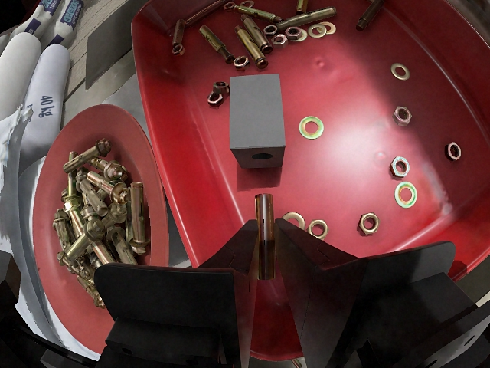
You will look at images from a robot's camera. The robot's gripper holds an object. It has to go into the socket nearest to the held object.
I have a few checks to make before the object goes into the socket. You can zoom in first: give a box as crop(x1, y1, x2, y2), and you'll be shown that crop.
crop(200, 140, 330, 270)
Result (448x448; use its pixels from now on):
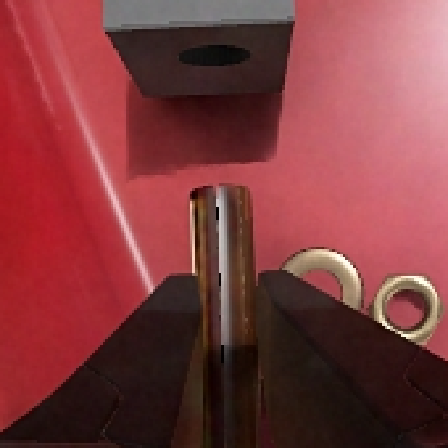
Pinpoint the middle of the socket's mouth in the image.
(214, 56)
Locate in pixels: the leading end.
(219, 191)
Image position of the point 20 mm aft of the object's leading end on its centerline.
(225, 325)
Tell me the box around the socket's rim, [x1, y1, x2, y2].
[177, 45, 252, 66]
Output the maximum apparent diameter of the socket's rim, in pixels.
75
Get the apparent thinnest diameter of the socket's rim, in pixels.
21
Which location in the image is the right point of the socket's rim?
(252, 55)
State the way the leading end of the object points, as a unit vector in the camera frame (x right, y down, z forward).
[-0.02, -0.96, 0.28]
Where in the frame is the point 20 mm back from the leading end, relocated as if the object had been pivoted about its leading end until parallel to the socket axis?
(222, 325)
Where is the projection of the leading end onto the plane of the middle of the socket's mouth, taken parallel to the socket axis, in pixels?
(215, 60)
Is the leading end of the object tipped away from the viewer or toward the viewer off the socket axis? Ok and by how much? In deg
7 degrees away
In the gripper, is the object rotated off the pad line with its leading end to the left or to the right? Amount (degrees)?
0 degrees
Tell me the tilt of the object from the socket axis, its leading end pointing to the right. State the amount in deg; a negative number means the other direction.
-1
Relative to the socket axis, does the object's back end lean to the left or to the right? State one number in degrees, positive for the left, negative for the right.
-1
